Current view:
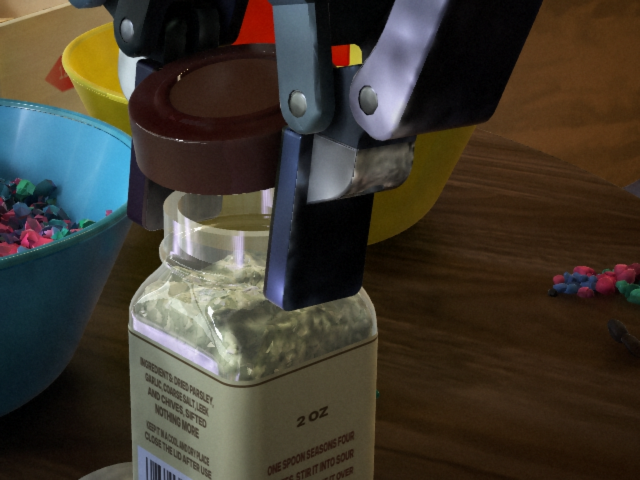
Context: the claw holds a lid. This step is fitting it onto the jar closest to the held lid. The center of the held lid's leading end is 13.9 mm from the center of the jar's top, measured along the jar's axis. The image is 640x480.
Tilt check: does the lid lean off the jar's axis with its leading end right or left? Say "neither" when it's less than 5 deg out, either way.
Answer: right
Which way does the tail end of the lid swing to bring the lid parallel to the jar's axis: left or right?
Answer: right
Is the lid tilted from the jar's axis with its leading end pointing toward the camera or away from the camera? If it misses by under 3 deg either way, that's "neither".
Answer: away
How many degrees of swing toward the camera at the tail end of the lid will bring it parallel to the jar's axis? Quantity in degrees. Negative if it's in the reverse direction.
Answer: -10.2
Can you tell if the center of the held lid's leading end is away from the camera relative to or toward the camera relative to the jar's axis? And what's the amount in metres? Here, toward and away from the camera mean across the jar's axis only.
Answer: away, 0.0001 m
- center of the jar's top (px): (252, 204)
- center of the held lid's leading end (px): (242, 141)
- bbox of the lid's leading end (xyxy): [136, 92, 349, 196]
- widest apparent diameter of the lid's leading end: 214 px
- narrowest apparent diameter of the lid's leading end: 100 px
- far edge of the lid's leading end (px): (240, 94)
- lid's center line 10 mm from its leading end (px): (235, 98)
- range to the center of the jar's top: 33.2 cm
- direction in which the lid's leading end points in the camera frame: [0.12, 0.84, 0.52]
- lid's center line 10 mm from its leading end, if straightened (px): (242, 95)
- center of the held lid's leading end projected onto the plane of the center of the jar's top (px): (242, 204)
